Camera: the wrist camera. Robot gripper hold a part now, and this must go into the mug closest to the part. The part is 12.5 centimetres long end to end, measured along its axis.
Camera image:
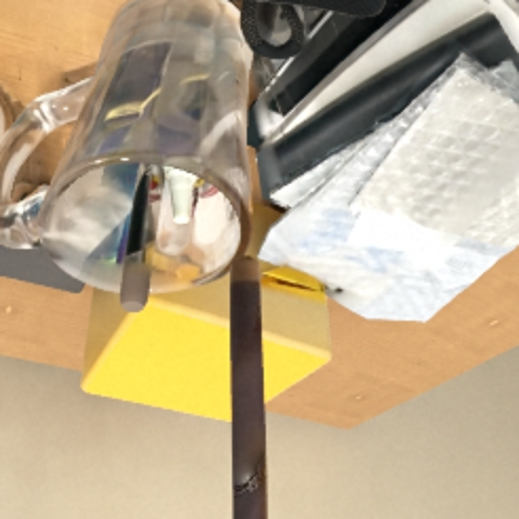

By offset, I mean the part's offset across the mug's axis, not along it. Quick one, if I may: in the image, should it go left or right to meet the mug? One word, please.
left

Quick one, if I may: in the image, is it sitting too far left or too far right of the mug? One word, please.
right

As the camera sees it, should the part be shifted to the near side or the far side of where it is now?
the far side
